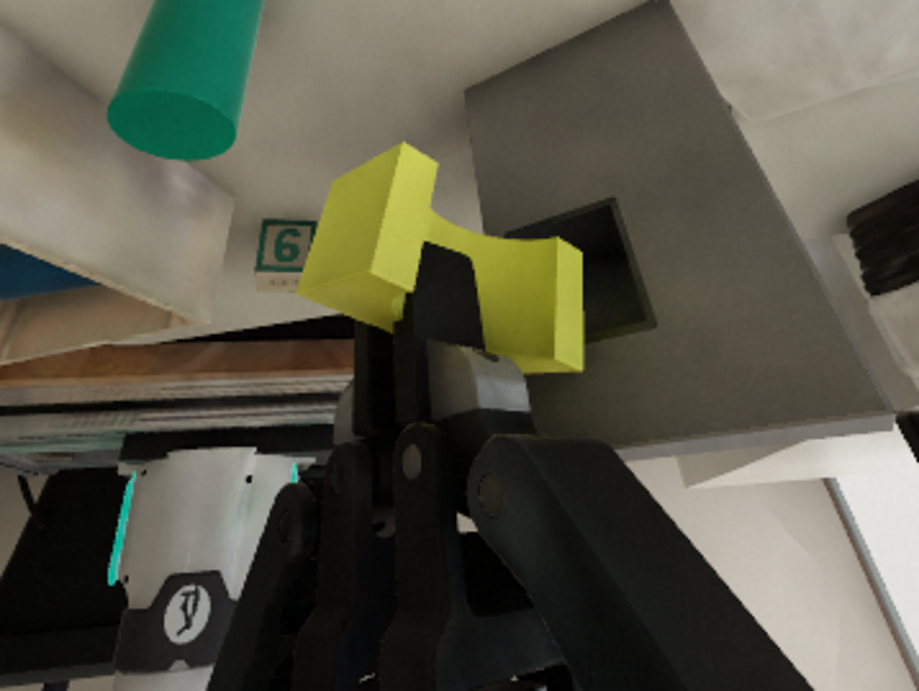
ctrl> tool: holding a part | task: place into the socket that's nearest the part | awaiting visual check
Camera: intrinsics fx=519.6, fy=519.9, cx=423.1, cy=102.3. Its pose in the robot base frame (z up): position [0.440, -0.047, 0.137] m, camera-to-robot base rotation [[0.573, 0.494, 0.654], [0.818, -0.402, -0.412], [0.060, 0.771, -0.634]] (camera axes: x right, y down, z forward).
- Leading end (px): [536, 313]
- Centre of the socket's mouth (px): [571, 274]
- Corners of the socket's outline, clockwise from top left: [510, 237], [610, 204], [647, 321], [529, 347]
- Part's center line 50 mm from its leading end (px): [386, 237]
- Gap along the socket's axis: 11.4 mm
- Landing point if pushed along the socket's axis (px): [554, 323]
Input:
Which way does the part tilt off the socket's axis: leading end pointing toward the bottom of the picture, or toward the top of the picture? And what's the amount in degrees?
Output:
Down, 9 deg
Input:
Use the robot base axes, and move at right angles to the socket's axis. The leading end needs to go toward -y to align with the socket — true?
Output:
No
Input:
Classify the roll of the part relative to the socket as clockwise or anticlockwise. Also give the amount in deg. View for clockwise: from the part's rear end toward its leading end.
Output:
Clockwise, 11 deg
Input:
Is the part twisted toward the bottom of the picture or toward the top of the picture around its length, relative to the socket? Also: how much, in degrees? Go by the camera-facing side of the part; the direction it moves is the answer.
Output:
Down, 11 deg
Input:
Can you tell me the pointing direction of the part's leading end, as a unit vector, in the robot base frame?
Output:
[0.95, 0.24, 0.17]
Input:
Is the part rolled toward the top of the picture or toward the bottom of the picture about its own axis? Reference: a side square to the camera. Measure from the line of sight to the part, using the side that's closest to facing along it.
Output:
Up
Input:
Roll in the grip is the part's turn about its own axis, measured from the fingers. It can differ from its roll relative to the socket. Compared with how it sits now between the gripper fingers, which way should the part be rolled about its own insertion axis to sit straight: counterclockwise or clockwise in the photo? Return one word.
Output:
counterclockwise
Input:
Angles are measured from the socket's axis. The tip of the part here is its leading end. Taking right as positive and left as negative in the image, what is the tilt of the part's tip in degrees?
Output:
15°
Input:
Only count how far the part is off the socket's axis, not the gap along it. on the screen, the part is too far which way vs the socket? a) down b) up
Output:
a
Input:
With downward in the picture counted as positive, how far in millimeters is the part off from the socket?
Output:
+12.2 mm
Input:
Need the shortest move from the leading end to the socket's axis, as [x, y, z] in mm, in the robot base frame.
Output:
[0.0, 7.9, -11.7]
